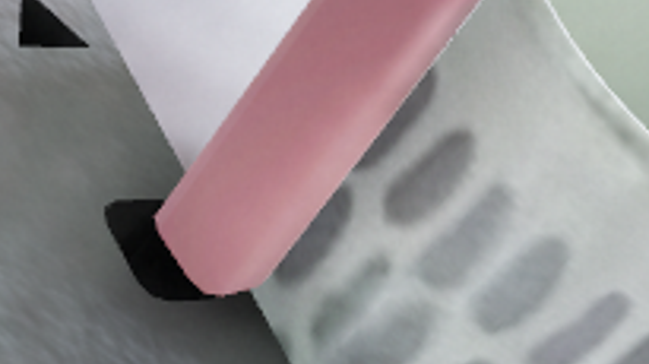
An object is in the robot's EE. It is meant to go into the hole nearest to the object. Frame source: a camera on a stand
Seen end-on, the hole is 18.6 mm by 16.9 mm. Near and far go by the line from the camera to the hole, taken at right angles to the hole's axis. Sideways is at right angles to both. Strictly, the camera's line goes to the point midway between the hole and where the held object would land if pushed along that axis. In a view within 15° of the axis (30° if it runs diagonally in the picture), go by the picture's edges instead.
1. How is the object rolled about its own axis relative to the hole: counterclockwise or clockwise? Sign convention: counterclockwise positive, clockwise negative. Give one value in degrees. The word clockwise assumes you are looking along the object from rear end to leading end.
6

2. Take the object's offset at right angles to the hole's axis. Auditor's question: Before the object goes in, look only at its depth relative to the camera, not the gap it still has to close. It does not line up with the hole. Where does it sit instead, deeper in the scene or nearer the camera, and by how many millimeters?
Deeper in the scene, 5 mm

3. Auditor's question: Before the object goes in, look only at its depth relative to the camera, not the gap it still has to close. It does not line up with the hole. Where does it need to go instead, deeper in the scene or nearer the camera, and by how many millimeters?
Nearer the camera, 5 mm

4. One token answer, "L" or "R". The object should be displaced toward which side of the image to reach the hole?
L

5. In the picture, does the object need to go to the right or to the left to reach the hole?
It needs to go to the left.

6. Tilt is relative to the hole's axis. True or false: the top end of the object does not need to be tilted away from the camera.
False

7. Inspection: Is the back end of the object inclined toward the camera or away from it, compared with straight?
The back end is inclined 5° toward the camera.

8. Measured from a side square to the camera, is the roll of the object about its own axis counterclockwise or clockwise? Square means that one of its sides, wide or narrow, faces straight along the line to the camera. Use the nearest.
clockwise

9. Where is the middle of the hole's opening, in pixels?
(164, 249)

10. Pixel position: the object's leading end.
(211, 247)

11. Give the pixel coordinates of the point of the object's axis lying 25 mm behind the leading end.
(290, 141)

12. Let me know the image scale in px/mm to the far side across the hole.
4.1

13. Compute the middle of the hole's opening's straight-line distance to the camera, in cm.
45.7 cm

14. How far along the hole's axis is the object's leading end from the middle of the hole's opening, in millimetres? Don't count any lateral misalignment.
2 mm

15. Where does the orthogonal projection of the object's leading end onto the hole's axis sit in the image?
(172, 240)

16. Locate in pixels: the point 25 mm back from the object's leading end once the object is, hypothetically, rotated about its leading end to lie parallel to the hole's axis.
(305, 141)

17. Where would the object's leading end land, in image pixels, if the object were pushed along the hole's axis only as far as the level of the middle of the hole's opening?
(203, 256)

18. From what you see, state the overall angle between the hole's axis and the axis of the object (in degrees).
6
